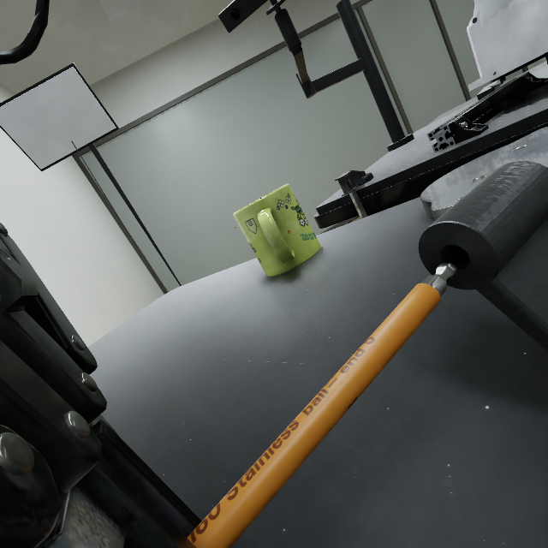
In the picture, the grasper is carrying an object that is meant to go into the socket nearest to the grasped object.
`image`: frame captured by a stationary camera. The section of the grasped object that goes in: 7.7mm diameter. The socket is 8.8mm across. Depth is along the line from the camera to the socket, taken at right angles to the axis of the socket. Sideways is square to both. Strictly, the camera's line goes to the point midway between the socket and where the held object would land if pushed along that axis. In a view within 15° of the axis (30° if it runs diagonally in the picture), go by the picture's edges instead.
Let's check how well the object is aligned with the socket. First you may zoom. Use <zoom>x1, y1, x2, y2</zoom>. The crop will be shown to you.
<zoom>390, 210, 500, 320</zoom>
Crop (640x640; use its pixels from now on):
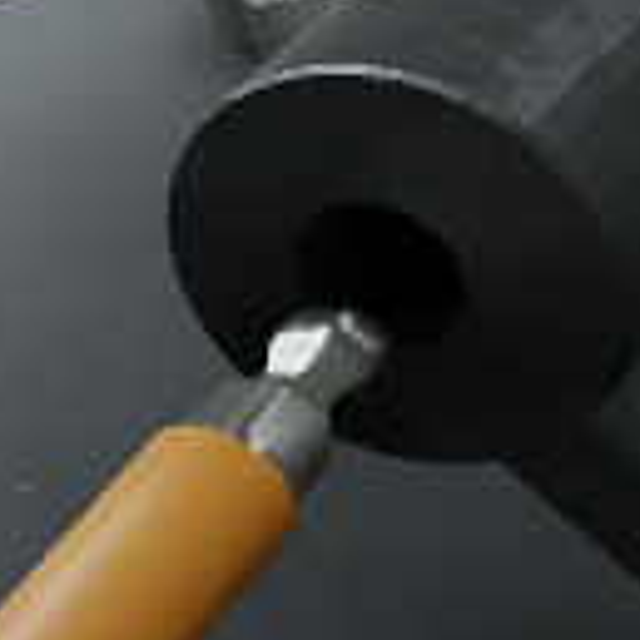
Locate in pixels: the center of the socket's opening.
(376, 275)
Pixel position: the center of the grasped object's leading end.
(354, 335)
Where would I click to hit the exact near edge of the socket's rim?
(426, 225)
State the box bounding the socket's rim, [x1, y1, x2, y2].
[292, 201, 465, 348]
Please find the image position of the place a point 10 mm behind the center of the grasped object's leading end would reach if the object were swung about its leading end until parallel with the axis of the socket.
(249, 439)
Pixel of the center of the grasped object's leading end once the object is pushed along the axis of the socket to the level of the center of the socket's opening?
(380, 310)
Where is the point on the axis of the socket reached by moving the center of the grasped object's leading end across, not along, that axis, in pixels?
(350, 300)
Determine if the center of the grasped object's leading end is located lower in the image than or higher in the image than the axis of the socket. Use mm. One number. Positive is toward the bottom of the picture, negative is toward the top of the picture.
1
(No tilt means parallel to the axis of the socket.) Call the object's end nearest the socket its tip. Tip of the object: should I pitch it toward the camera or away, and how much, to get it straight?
Away, 8°
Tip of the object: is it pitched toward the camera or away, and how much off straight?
Toward, 8°
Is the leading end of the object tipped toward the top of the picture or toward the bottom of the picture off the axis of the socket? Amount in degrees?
3° up
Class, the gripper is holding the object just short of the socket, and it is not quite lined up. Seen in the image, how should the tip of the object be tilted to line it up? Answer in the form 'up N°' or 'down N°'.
down 3°
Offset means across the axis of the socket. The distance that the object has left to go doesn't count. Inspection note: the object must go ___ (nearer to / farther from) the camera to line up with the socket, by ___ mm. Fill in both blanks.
Nearer to, 2 mm
